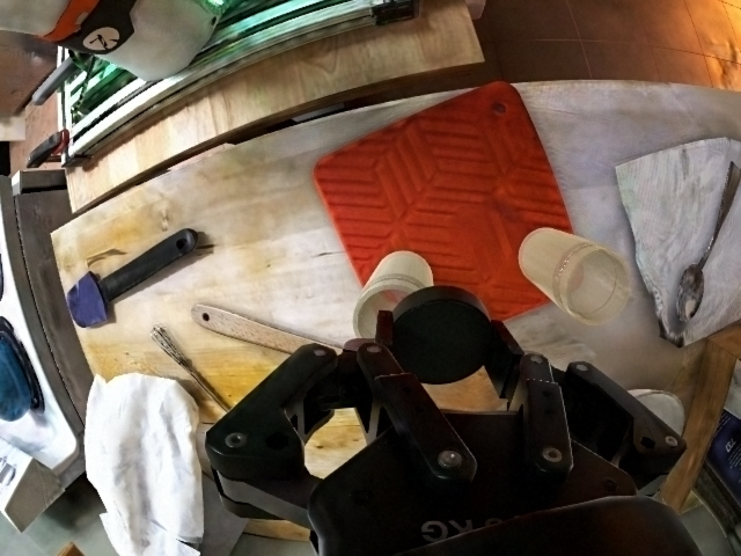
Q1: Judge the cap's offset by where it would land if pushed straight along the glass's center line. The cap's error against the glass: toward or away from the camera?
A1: Toward
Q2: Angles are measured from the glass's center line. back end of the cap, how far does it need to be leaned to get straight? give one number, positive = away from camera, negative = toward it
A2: -13.6°
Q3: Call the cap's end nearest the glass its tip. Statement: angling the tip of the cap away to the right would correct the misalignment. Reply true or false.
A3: true
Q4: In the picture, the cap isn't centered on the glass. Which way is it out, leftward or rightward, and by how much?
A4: Rightward, 24 mm
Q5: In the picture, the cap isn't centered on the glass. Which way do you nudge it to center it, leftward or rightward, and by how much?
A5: Leftward, 24 mm
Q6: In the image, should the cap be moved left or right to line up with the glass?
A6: Left
